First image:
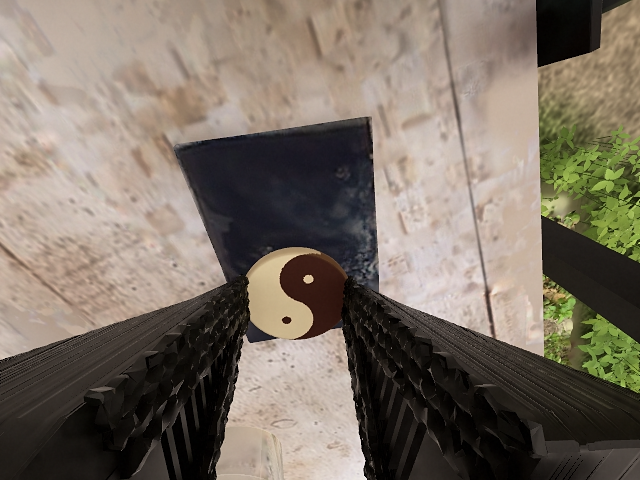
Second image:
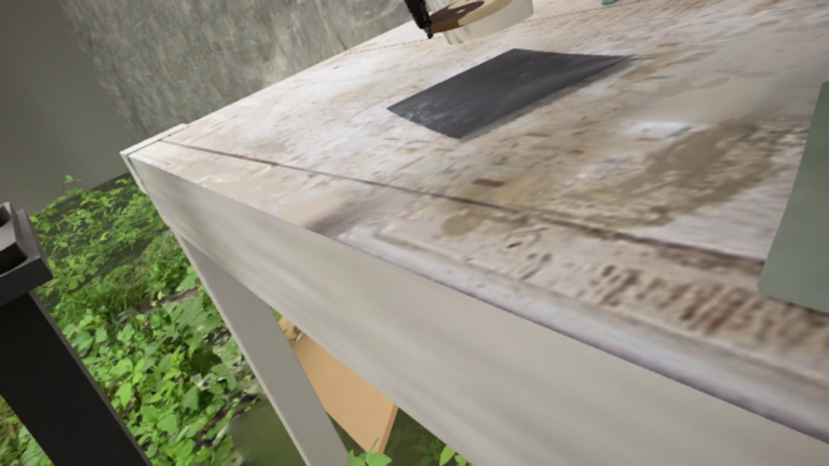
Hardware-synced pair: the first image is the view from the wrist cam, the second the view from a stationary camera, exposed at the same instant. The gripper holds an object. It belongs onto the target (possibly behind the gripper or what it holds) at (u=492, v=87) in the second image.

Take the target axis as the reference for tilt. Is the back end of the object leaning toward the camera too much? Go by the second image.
Yes
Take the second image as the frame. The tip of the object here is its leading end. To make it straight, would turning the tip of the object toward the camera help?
Yes
